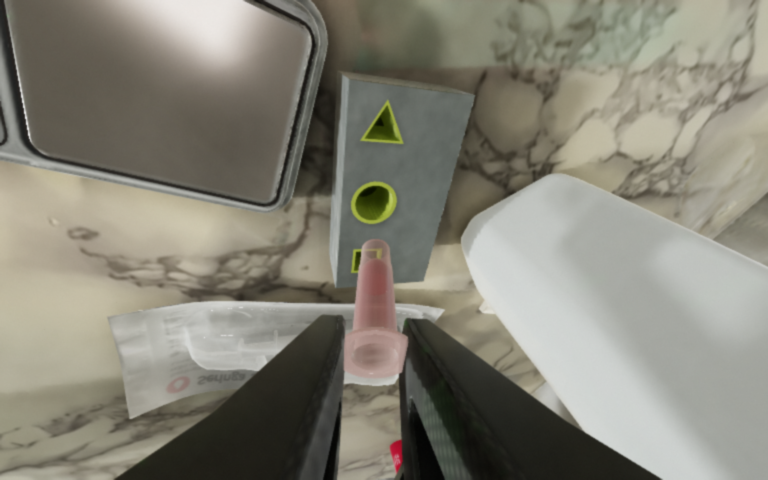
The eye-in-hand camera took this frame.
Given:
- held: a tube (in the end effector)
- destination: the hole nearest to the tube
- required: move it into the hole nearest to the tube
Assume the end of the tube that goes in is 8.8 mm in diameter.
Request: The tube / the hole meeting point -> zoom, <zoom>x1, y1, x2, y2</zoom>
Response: <zoom>250, 140, 490, 380</zoom>
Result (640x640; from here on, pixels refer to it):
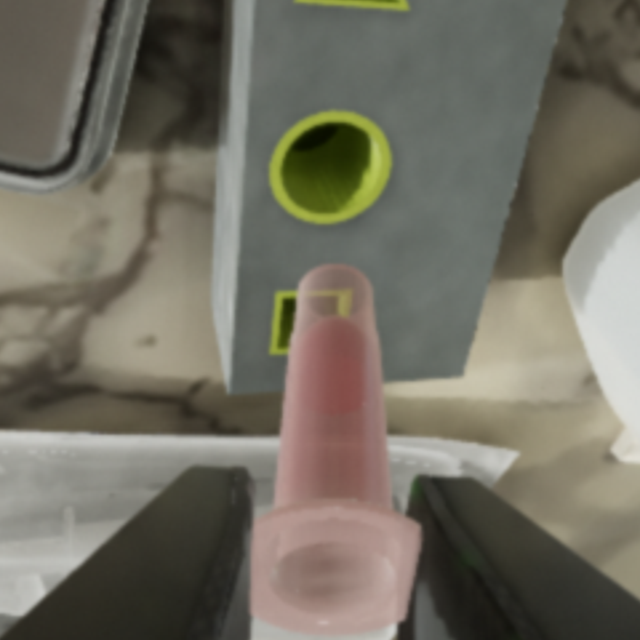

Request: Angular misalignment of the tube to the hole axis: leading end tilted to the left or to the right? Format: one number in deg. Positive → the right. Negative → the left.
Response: 13

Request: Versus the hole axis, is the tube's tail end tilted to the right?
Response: No

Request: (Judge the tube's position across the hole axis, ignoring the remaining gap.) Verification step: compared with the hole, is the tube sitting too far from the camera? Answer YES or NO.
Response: YES

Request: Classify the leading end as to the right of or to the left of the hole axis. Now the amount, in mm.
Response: Left, 5.4 mm

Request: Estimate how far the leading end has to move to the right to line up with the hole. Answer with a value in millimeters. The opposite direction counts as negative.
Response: 5.4

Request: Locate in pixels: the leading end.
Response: (335, 294)

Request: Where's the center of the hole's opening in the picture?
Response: (331, 169)

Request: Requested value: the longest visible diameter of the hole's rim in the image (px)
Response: 103 px

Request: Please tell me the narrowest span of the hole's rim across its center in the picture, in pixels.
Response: 89 px

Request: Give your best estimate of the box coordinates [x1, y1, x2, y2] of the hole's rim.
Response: [280, 121, 380, 214]

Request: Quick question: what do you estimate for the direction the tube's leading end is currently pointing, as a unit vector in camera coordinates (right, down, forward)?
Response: [-0.02, -0.58, 0.81]

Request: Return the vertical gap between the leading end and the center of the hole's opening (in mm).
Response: 19.9 mm

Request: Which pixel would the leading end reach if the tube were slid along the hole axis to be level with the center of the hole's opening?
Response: (297, 201)

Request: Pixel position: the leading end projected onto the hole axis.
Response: (375, 257)
